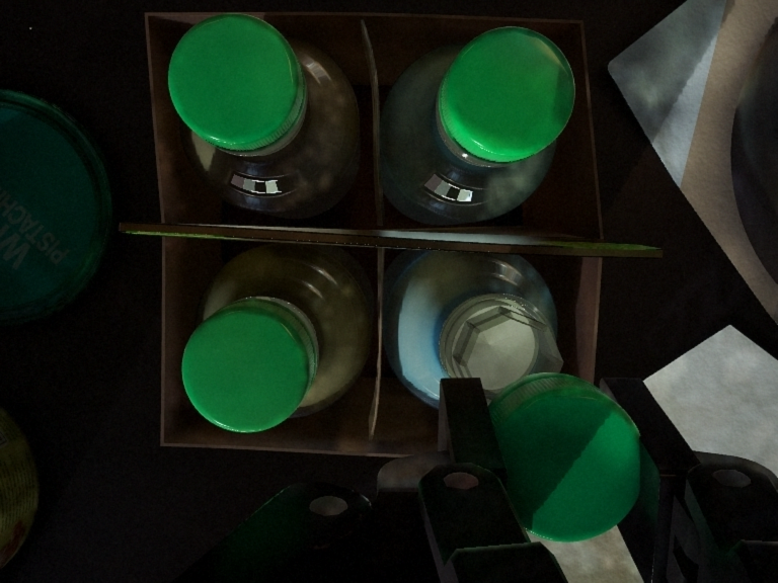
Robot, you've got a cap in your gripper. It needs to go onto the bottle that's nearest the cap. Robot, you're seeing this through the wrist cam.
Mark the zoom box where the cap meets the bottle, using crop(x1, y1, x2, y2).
crop(350, 203, 730, 583)
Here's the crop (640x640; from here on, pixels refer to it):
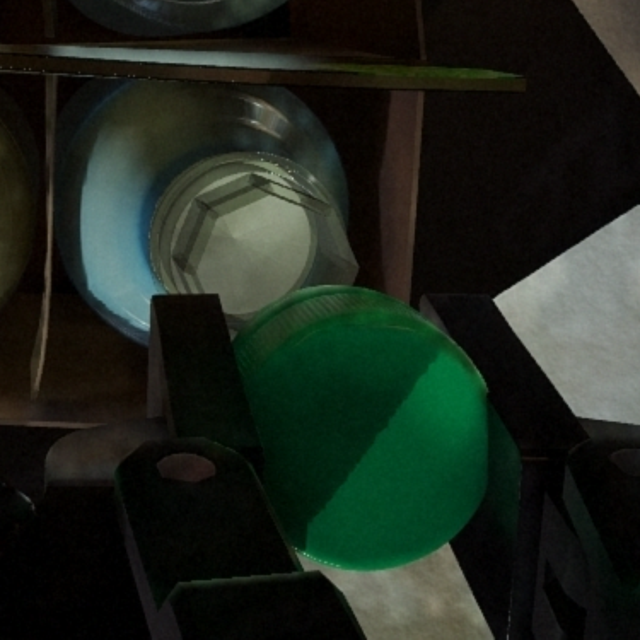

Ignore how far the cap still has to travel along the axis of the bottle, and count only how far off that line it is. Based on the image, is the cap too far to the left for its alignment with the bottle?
No

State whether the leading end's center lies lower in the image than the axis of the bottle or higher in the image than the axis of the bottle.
lower

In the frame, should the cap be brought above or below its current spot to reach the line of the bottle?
Above

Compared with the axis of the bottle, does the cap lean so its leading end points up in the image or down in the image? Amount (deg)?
down, 1°
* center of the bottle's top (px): [271, 270]
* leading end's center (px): [331, 401]
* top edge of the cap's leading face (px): [332, 284]
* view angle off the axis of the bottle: 12°
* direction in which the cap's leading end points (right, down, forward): [-0.02, -0.05, 1.00]
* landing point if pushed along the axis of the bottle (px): [297, 363]
